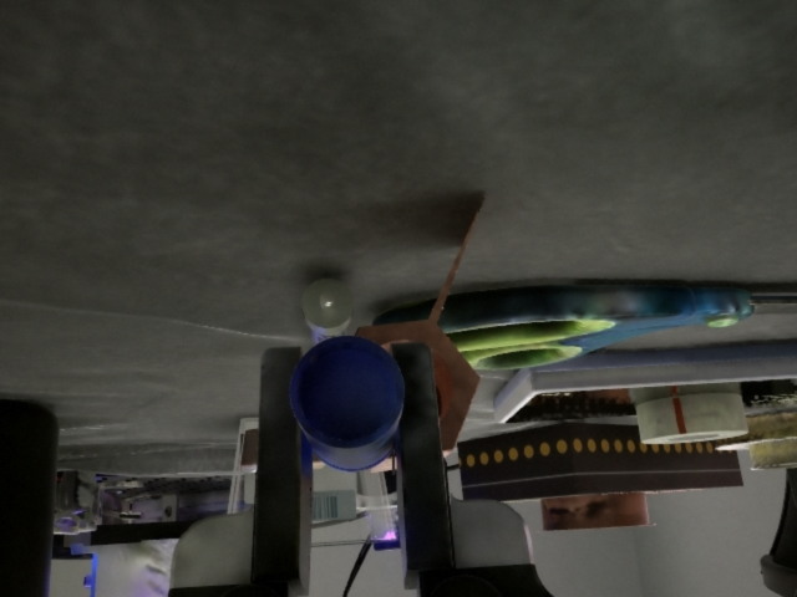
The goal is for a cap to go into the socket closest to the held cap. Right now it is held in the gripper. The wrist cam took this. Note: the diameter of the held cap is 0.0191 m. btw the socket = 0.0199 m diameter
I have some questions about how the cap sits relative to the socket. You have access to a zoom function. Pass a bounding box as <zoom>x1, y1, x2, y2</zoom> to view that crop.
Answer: <zoom>190, 237, 550, 597</zoom>
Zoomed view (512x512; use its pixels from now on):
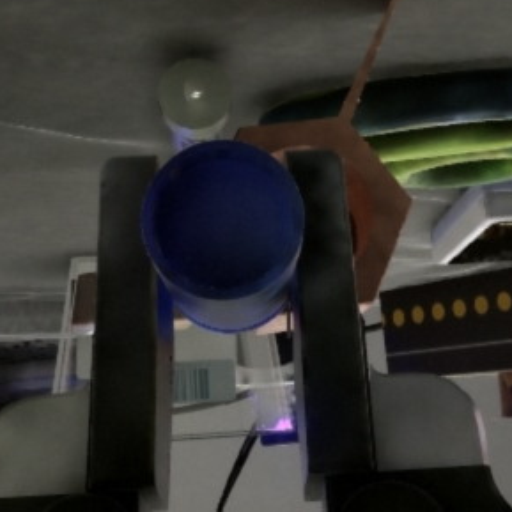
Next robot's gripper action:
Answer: Move the cap 11 mm right and 8 mm up in the image. Then push it straight in.
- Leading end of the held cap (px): (230, 264)
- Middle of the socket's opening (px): (305, 212)
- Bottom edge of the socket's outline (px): (305, 283)
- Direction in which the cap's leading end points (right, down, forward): [-0.04, 0.31, 0.95]
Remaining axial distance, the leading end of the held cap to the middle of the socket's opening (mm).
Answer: Hard to tell from nearly end-on: about 0 to 15 mm. A look from the side would settle it.
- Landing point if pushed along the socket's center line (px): (230, 267)
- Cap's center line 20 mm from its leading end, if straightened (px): (230, 241)
